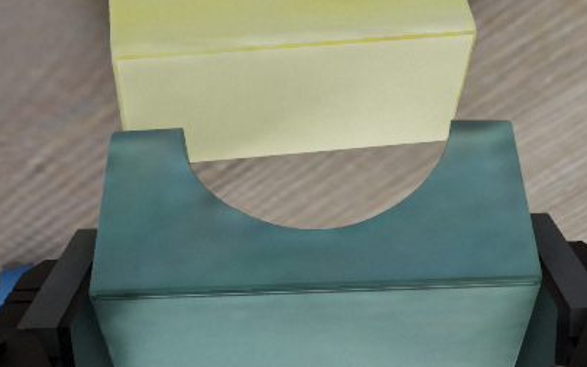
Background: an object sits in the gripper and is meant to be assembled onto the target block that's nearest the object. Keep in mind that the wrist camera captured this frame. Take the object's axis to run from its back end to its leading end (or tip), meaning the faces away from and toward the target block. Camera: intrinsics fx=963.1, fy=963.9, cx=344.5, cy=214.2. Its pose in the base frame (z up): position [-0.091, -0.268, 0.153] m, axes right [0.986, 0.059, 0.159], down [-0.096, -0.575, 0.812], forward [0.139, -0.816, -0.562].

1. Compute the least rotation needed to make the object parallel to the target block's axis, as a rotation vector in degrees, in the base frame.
[3, 7, 0]
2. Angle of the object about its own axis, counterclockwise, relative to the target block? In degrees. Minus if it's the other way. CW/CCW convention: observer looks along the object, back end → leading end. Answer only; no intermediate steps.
+3
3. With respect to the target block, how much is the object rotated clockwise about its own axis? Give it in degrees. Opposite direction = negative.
-3
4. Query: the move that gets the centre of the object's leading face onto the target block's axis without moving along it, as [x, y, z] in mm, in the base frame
[-0.3, 0.1, 0.0]
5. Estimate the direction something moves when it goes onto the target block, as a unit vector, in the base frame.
[0.00, 0.00, -1.00]
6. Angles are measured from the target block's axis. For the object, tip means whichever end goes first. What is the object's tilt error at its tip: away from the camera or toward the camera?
The tip is off by 4° away from the camera.
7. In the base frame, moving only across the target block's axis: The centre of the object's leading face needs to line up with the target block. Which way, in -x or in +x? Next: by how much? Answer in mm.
-x, 0.3 mm
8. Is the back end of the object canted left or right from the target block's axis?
Left
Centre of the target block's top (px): [296, 105]
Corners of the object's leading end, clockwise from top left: [106, 128], [511, 117], [487, 235], [139, 246]
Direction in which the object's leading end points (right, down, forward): [-0.04, -0.79, 0.61]
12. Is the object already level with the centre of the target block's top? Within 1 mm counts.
No
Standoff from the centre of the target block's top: 17.5 mm
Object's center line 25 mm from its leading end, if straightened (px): [335, 320]
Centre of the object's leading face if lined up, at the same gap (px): [310, 185]
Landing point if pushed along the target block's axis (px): [298, 105]
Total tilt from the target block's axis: 7°
